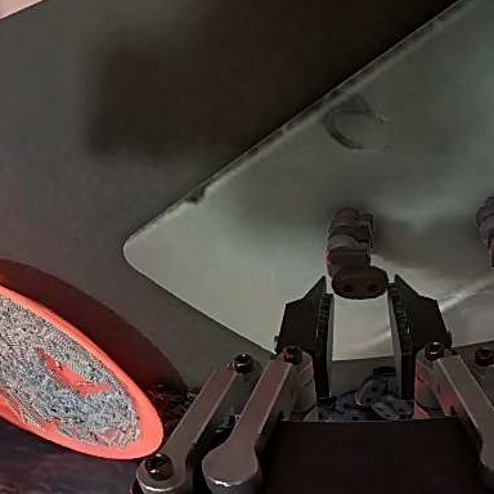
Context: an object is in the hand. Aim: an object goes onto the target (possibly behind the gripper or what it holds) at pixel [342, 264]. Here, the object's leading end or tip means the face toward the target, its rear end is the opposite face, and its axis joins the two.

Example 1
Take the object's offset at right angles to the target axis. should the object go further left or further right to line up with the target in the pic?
further left
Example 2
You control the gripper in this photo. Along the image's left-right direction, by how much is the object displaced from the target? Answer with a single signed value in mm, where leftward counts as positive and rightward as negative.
-6.9 mm
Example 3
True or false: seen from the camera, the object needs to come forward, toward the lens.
True
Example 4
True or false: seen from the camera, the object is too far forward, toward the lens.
False
